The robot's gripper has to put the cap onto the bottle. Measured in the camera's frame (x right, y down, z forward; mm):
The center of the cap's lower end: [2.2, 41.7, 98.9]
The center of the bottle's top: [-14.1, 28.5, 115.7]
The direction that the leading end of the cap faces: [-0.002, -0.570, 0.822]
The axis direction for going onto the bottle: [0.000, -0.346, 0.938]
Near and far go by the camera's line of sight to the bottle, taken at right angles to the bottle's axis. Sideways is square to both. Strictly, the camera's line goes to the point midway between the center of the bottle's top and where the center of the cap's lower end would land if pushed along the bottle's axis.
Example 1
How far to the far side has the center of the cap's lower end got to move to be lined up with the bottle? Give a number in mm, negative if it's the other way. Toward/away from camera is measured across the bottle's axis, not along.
-5.1

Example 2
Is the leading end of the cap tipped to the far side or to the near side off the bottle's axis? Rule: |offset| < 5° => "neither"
near side

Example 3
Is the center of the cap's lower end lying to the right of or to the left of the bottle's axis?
right

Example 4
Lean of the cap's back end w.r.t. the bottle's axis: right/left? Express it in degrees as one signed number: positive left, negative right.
-1.3
